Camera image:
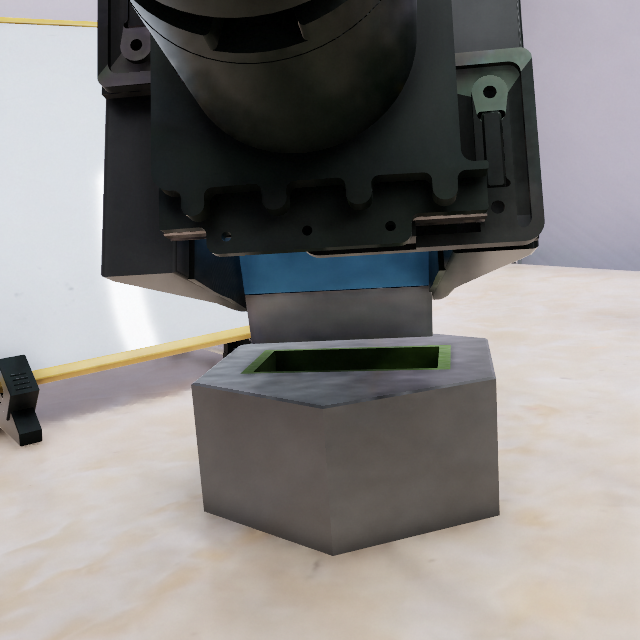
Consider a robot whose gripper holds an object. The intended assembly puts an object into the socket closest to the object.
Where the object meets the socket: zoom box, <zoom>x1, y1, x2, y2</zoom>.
<zoom>120, 140, 470, 490</zoom>
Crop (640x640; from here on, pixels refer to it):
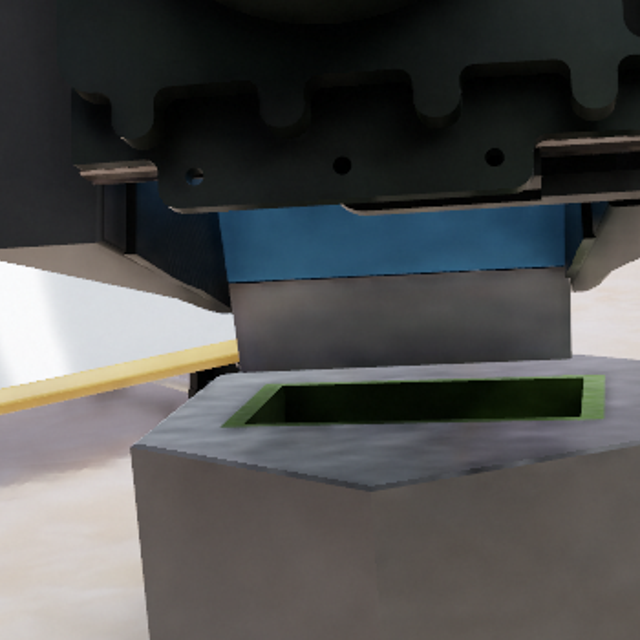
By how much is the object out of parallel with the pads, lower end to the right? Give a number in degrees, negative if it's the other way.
-1
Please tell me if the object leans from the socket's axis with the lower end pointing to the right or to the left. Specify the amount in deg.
Right, 1 deg
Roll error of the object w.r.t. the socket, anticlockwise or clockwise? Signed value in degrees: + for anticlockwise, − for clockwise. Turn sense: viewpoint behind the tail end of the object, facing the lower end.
4
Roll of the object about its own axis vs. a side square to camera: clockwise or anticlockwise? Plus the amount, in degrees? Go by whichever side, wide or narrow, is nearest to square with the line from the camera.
Clockwise, 5 deg
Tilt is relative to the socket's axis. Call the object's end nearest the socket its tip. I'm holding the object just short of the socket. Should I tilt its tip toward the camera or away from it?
Toward the camera.
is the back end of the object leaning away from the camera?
no
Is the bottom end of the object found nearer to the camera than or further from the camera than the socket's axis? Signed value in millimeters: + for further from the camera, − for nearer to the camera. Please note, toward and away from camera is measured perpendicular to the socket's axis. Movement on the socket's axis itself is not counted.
4.6
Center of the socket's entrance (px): (419, 399)
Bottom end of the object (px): (408, 330)
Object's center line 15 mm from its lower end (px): (402, 262)
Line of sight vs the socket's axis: 77 deg
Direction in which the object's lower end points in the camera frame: [0.09, 0.90, 0.43]
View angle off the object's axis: 64 deg
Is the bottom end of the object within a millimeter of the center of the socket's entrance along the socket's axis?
No
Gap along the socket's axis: 13.4 mm
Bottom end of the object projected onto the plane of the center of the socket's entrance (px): (412, 395)
